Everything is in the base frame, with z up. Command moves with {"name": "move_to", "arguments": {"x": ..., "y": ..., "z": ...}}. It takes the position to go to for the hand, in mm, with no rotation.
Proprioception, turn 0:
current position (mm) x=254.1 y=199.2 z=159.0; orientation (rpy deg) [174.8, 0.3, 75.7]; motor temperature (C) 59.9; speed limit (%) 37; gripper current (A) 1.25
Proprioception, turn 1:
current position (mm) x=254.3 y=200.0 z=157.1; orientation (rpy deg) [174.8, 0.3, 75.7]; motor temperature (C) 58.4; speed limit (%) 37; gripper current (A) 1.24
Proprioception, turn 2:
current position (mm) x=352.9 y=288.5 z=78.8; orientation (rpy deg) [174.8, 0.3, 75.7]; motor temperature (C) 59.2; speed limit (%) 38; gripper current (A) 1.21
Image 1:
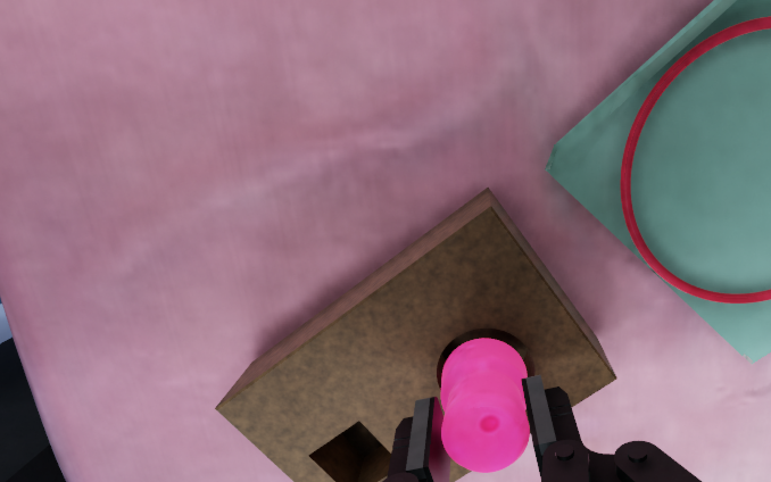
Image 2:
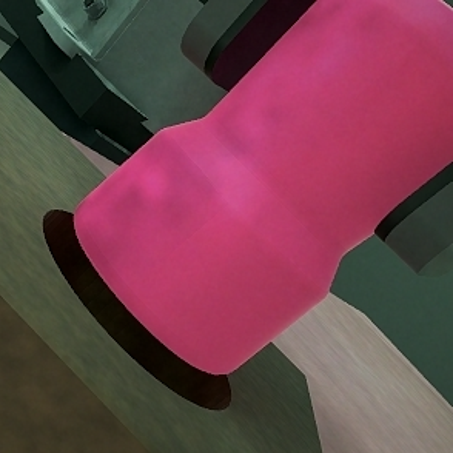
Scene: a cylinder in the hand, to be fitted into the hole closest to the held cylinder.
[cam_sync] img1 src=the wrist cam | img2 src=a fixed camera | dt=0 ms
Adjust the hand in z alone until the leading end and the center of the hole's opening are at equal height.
{"name": "move_to", "arguments": {"x": 352.9, "y": 288.5, "z": 77.1}}

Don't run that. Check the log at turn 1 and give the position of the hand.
x=254.3 y=200.0 z=157.1

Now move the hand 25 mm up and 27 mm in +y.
{"name": "move_to", "arguments": {"x": 352.9, "y": 315.5, "z": 103.8}}
